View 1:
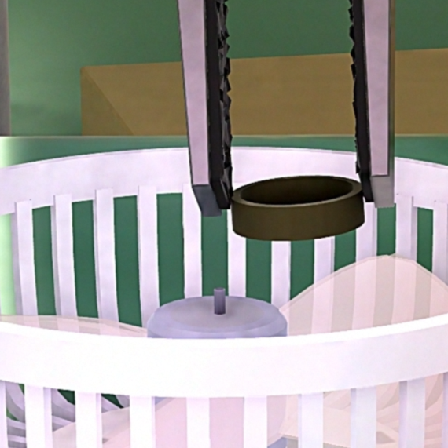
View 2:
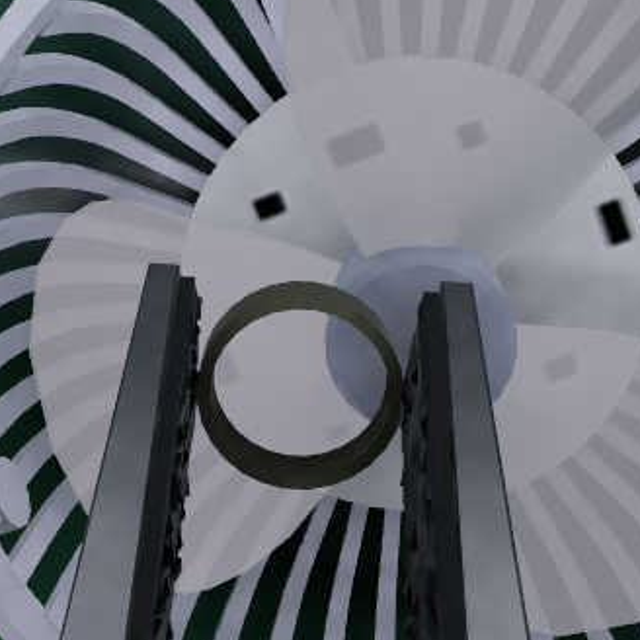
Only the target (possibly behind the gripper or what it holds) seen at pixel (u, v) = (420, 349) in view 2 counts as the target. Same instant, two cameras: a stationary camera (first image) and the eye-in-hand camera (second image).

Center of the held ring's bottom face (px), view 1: (298, 224)
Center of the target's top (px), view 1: (216, 313)
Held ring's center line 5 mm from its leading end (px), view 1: (297, 201)
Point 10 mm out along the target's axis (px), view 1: (216, 269)
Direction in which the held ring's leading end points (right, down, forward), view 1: [0.06, 0.97, 0.24]
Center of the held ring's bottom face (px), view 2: (299, 376)
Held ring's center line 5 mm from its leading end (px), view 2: (299, 389)
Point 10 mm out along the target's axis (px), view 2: (423, 369)
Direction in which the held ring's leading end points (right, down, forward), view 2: [0.07, -0.30, 0.95]
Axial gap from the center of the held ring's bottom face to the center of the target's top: 20.6 mm
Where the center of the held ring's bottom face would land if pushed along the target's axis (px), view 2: (307, 334)
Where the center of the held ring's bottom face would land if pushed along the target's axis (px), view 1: (299, 315)
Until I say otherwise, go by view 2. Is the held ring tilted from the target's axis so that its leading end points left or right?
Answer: Left
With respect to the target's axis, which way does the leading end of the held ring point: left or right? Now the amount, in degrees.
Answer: Left, 4°
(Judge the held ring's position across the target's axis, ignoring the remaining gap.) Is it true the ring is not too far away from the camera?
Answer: Yes
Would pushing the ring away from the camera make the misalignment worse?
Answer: No
